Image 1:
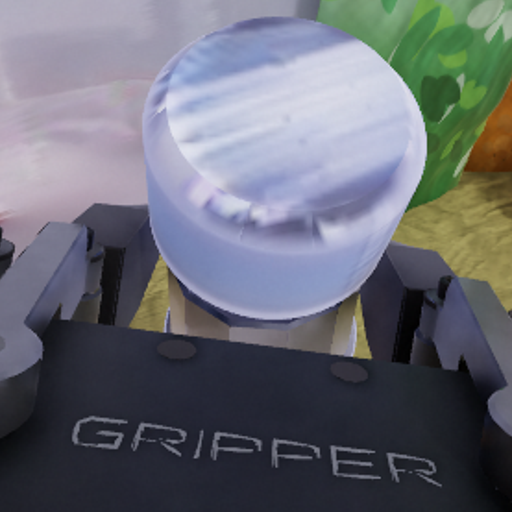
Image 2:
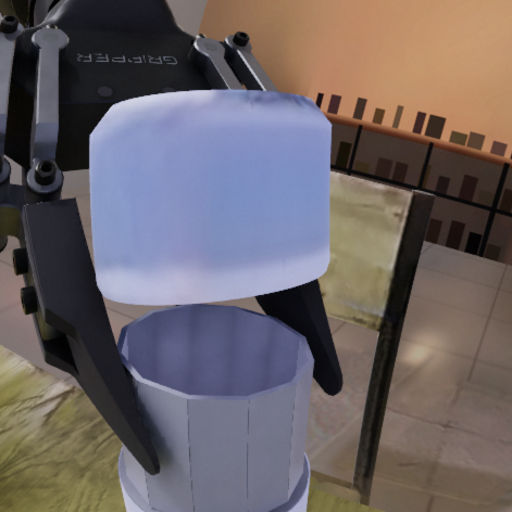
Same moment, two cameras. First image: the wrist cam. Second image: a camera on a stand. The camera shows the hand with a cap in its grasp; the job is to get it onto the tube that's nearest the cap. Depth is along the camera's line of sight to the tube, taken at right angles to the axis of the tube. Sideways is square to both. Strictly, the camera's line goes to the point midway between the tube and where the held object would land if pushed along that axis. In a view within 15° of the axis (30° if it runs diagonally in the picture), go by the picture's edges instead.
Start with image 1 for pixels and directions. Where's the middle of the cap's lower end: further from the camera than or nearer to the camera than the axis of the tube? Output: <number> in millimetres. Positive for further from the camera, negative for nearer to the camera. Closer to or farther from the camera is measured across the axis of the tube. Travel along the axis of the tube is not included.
-2.2
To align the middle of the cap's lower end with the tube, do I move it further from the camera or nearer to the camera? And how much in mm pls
2.2 mm further
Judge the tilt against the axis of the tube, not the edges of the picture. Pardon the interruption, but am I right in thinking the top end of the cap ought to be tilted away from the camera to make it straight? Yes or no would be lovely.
Yes
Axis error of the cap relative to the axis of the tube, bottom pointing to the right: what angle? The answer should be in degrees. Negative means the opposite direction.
-3.6
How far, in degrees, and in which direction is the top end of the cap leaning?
3.6° to the right
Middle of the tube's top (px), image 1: x=267, y=241
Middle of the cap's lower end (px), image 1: x=271, y=203
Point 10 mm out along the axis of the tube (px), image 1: x=269, y=212
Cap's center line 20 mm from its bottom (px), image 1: x=282, y=150
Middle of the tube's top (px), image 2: x=214, y=344
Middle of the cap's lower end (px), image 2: x=213, y=274
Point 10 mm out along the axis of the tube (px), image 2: x=217, y=301
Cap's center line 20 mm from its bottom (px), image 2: x=209, y=178
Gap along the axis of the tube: 15.3 mm
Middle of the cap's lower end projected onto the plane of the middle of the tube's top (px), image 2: x=208, y=340
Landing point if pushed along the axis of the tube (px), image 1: x=268, y=249
